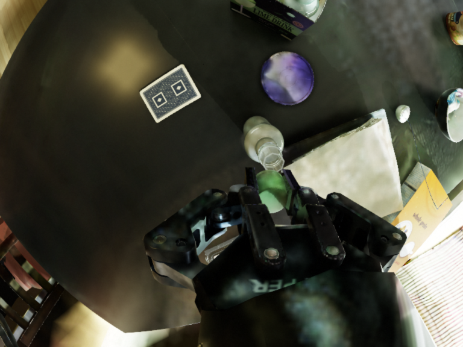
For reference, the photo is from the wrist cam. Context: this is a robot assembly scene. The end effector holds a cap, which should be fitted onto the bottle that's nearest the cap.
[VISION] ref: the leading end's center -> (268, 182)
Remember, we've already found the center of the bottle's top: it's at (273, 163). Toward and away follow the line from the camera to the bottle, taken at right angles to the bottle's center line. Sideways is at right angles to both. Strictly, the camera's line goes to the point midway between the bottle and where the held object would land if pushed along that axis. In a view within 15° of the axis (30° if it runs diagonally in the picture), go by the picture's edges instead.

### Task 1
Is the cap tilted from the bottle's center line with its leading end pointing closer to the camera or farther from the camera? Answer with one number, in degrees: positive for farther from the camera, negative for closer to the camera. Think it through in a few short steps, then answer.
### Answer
Leading end at (268, 182)
20 mm back along its center line: (270, 199)
If it were straight, that would be at (271, 194)
The difference has a component of 4.0 px farther from the camera
At about 1.19 px/mm, that's 4.0 / 1.19 = 3.4 mm
Its tail end leans asin(3.4 / 20) = 10° that way, so its leading end points closer to the camera
Answer: -10
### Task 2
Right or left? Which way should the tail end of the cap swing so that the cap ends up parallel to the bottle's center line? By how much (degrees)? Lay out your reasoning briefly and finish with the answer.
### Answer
Leading end at (268, 182)
20 mm back along its center line: (270, 199)
If it were straight, that would be at (271, 194)
The difference has a component of 2.5 px left
At about 1.39 px/mm, that's 2.5 / 1.39 = 1.8 mm
Its tail end leans asin(1.8 / 20) = 5° that way, so its leading end points right
Answer: 5° right
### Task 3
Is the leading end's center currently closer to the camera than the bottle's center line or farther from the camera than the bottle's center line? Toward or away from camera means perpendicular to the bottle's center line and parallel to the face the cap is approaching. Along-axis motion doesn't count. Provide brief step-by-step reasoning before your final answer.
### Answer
Leading end at (268, 182), bottle at (273, 163)
Gap along the axis ≈ 28.7 mm
Pushed straight on, it lands at (263, 169)
Its miss has a component of 1.6 px farther from the camera
Scale that way ≈ 1.0 px/mm
Offset = 1.6 / 1.0 = 1.6 mm
Answer: farther
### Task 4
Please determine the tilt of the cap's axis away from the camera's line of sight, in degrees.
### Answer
37
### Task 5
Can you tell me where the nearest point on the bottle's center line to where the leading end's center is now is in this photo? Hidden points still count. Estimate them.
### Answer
(279, 175)
